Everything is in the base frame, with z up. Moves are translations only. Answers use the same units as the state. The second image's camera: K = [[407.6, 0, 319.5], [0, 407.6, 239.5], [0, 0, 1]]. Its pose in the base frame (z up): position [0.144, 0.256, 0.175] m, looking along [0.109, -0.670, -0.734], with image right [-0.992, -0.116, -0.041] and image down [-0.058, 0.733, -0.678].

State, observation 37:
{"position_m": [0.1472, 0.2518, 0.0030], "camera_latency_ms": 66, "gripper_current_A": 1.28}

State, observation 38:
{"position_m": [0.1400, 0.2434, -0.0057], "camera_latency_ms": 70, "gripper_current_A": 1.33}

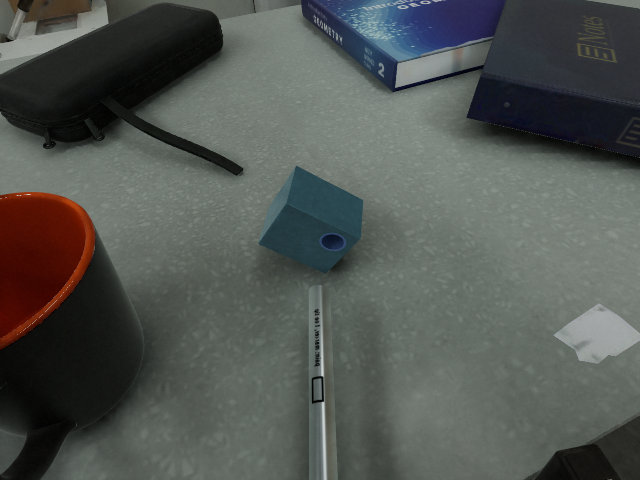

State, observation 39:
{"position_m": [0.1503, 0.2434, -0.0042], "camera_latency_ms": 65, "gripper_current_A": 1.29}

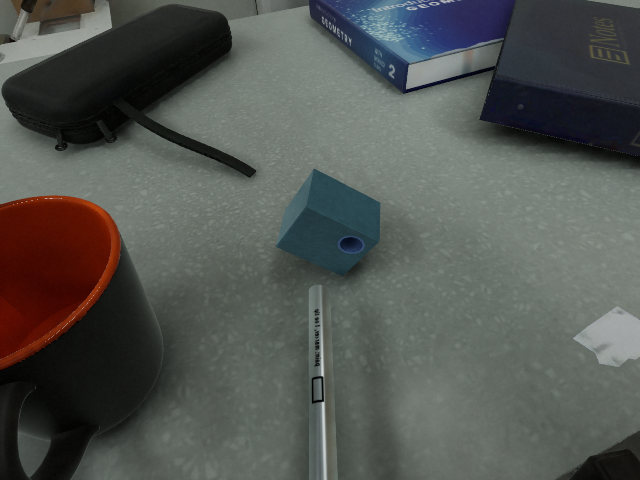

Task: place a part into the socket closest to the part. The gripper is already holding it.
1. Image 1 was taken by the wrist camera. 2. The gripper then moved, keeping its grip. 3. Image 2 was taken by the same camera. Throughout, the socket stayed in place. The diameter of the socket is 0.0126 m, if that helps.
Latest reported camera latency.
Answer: 65 ms
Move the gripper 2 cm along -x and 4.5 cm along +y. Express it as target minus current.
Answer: [-0.0200, 0.0450, 0.0000]
